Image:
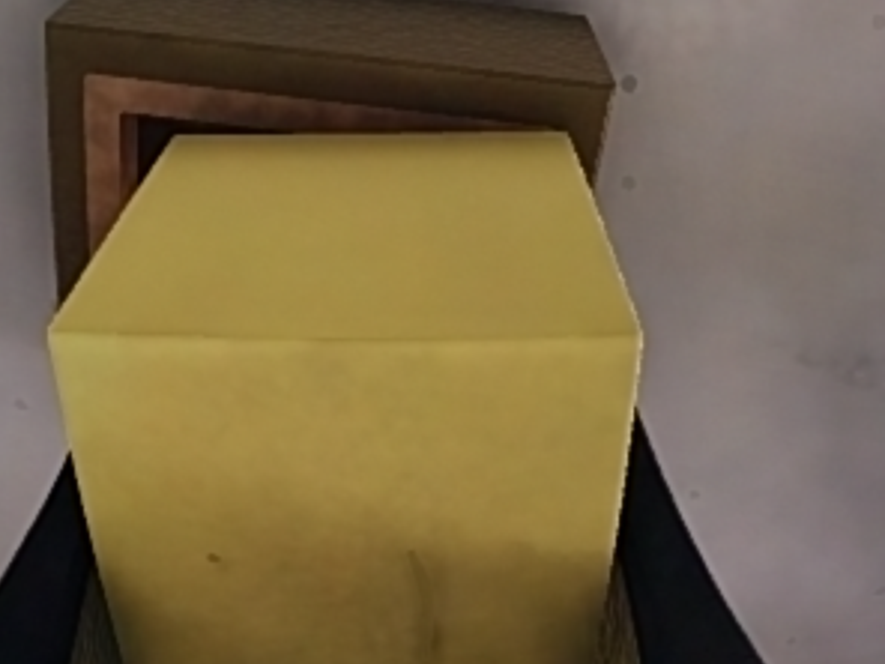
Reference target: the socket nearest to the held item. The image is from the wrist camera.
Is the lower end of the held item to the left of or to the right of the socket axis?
right
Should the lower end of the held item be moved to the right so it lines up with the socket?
no
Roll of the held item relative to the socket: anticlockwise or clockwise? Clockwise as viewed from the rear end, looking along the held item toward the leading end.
anticlockwise
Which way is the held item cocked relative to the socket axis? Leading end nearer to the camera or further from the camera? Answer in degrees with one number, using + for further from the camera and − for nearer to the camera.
4.7
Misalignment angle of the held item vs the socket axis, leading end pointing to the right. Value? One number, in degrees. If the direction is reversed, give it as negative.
-0.2
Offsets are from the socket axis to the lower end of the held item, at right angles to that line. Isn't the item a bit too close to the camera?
Yes
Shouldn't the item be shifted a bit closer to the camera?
No
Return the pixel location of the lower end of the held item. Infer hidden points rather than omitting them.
[373, 306]
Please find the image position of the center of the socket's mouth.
[300, 299]
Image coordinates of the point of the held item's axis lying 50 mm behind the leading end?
[354, 513]
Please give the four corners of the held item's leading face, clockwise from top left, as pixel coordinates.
[172, 133], [568, 129], [548, 449], [208, 447]
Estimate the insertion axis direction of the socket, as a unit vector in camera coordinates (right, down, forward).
[0.08, -0.39, 0.92]
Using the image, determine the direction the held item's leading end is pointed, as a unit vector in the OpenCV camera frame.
[0.07, -0.31, 0.95]
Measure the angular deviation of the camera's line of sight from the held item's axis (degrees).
30.0°
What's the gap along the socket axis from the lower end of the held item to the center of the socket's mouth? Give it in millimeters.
3.2 mm
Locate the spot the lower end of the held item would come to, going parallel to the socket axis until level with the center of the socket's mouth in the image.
[374, 295]
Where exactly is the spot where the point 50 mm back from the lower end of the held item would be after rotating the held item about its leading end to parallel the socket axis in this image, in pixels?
[348, 536]
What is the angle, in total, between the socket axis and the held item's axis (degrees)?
4.7°
